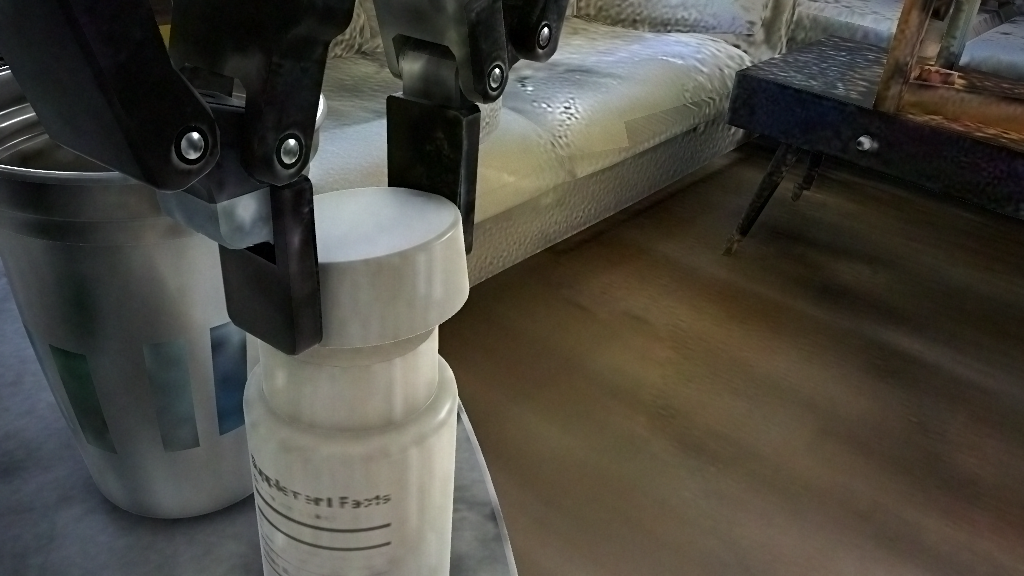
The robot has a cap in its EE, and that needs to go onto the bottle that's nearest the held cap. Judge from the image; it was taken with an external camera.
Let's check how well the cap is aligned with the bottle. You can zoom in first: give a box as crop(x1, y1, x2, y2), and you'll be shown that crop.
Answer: crop(150, 70, 600, 520)
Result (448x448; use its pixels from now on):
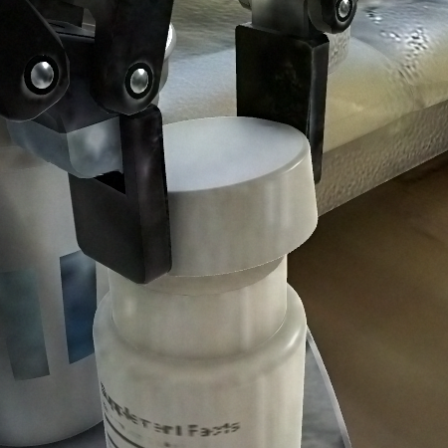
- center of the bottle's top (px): [197, 241]
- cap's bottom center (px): [215, 227]
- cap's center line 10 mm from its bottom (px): [209, 186]
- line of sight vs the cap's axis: 65°
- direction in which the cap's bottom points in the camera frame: [0.07, 0.90, 0.43]
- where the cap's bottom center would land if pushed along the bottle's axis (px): [216, 250]
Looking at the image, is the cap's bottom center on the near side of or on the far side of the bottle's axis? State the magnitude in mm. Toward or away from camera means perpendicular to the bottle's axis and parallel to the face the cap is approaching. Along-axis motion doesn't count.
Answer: 4.0 mm to the near side
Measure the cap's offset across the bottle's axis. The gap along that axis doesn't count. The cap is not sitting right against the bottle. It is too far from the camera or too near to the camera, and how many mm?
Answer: Too near to the camera, by 4.0 mm.
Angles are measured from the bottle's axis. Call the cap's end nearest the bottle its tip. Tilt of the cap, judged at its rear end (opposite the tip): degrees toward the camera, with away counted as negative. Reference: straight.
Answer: -7°
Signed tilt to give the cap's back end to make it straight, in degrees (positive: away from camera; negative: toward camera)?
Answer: -7°
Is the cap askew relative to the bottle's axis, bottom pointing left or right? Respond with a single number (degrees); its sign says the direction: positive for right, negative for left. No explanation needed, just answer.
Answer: 7
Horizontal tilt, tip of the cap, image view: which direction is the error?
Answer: Right
